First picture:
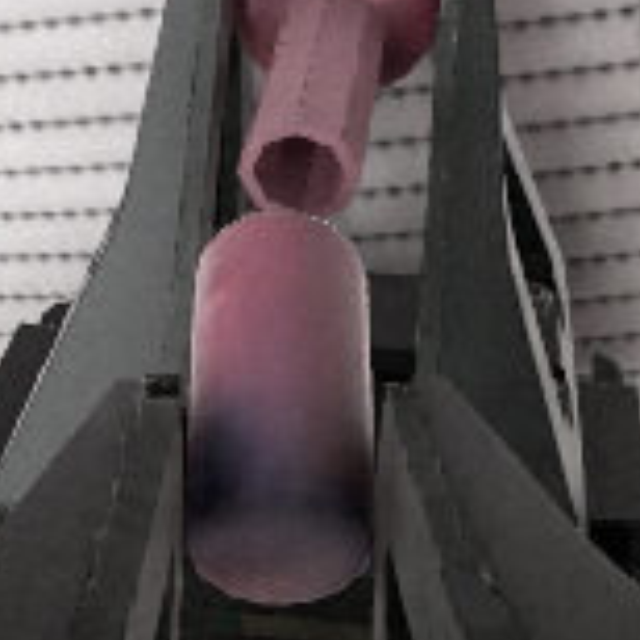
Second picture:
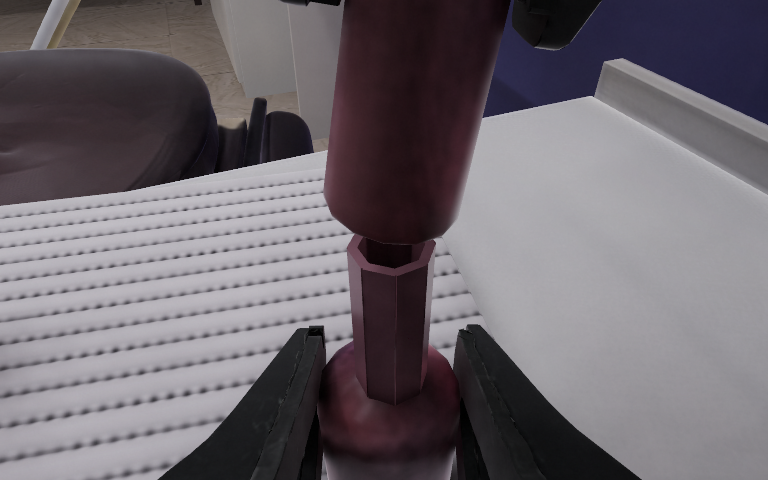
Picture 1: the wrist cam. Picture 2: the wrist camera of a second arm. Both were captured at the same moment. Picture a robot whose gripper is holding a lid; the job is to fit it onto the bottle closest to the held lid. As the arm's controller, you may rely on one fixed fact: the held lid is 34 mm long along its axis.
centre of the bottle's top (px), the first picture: (299, 174)
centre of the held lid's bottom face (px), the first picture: (280, 276)
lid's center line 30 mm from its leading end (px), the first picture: (280, 517)
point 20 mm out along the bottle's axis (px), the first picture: (269, 307)
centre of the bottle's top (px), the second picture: (391, 245)
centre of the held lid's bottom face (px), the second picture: (390, 205)
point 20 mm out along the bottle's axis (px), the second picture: (393, 111)
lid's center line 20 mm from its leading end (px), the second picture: (421, 32)
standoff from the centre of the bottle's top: 10.2 mm
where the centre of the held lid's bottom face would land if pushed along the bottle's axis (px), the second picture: (389, 268)
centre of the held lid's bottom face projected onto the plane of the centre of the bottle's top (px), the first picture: (294, 212)

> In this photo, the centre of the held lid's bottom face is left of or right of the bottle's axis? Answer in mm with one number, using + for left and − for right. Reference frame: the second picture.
0.2

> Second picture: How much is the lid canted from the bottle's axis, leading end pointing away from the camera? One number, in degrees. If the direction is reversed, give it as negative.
-2

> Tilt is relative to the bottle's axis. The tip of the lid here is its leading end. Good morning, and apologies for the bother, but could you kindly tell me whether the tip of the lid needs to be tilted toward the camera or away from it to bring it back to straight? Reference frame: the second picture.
Away

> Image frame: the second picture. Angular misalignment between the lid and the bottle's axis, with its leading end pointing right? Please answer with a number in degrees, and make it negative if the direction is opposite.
-8

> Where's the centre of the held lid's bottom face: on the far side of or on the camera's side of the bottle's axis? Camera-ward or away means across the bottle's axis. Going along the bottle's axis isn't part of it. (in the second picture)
camera's side

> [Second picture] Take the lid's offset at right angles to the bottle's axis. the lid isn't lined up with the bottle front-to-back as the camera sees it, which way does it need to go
back, away from the camera
